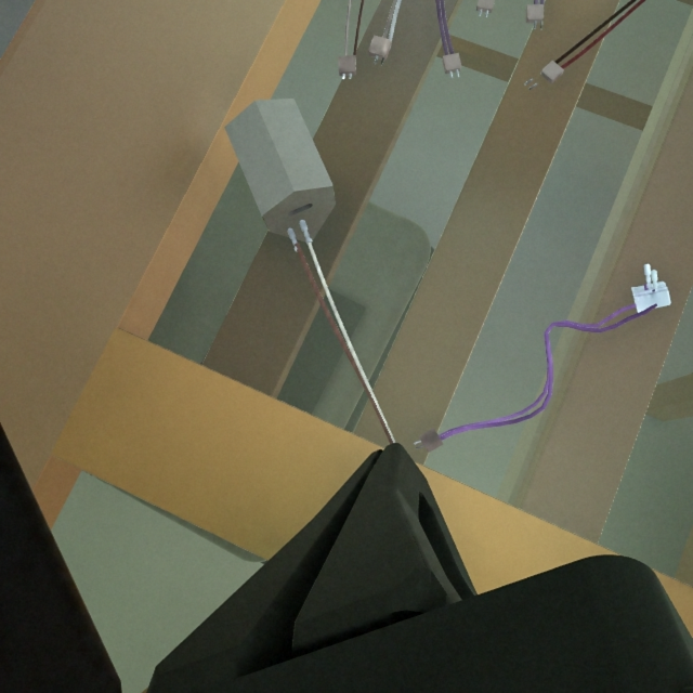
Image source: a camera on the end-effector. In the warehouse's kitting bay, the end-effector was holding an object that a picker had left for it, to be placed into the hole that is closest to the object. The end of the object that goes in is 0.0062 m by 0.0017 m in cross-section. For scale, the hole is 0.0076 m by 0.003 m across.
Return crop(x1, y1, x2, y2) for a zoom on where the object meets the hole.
crop(220, 160, 380, 320)
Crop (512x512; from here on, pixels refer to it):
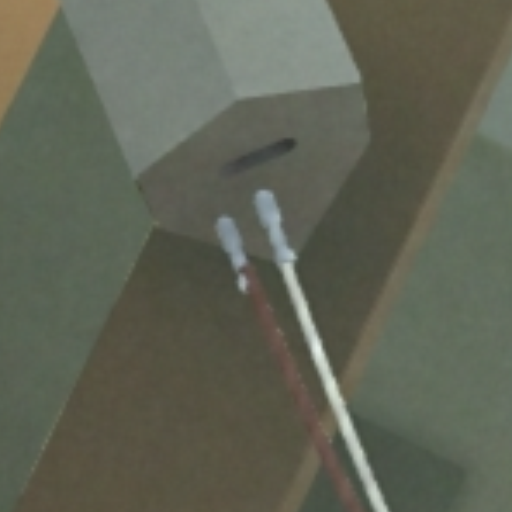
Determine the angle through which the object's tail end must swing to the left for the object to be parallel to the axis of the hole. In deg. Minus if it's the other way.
0
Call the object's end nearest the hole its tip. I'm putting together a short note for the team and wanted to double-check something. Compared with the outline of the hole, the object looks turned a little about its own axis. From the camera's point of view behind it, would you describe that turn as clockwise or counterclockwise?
Counterclockwise
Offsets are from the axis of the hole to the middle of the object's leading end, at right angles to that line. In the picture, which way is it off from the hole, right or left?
left
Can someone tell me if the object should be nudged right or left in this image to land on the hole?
It should be nudged right.
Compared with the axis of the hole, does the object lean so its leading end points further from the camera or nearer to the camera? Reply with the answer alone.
Further
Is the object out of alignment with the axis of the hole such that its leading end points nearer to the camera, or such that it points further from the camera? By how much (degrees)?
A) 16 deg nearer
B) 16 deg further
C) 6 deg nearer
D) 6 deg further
D
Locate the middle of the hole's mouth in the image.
[257, 157]
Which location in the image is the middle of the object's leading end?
[241, 205]
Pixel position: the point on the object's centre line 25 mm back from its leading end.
[343, 446]
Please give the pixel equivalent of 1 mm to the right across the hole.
11.2
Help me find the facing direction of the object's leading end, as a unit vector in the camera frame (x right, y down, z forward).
[-0.37, -0.88, 0.29]
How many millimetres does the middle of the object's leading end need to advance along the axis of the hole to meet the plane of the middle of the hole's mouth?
3.5 mm
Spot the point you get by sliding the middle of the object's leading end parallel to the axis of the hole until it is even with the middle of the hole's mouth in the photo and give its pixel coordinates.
[226, 170]
